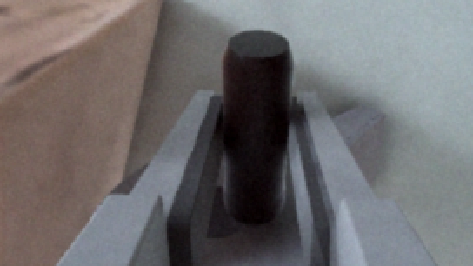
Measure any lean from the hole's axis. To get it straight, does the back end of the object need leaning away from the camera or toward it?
Away from the camera
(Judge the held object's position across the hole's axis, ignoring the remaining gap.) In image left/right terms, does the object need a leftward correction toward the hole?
Yes
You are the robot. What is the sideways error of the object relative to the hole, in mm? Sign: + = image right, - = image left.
+10.2 mm
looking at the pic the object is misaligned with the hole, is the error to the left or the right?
to the right
